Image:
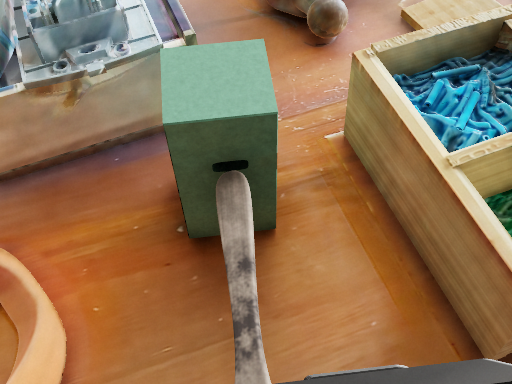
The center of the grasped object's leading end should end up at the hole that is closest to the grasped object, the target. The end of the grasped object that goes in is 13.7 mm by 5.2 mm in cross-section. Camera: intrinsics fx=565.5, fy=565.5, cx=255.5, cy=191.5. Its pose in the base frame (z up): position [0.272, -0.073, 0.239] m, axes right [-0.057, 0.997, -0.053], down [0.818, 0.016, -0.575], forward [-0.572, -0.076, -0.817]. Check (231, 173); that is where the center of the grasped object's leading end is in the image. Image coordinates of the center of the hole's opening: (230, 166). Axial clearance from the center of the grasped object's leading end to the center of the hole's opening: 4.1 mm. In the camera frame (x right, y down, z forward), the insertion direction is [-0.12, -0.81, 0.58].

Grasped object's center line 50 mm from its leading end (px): (241, 274)
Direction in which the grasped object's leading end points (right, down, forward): [-0.10, -0.73, 0.68]
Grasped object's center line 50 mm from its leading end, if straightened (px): (244, 283)
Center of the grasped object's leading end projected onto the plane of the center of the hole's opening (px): (230, 166)
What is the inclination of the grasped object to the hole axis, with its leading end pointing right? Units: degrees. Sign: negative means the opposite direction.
1
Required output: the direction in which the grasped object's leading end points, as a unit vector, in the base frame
[-0.98, -0.17, -0.13]
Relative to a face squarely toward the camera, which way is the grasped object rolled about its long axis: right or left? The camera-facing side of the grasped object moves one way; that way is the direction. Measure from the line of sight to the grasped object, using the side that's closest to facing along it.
Left
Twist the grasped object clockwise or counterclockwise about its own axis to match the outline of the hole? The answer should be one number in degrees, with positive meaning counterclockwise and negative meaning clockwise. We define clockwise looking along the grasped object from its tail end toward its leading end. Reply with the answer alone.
-10
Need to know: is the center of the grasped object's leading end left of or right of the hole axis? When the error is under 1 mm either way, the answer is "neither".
neither
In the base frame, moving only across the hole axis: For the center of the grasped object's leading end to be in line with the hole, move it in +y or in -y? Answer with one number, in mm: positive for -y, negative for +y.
-0.2
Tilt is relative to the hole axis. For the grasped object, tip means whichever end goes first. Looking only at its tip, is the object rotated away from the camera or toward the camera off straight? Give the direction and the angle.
Away from the camera, 7°
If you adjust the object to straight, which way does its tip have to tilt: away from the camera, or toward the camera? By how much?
Toward the camera, 7 degrees
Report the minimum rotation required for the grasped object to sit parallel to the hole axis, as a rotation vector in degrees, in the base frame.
[-1, 7, 1]
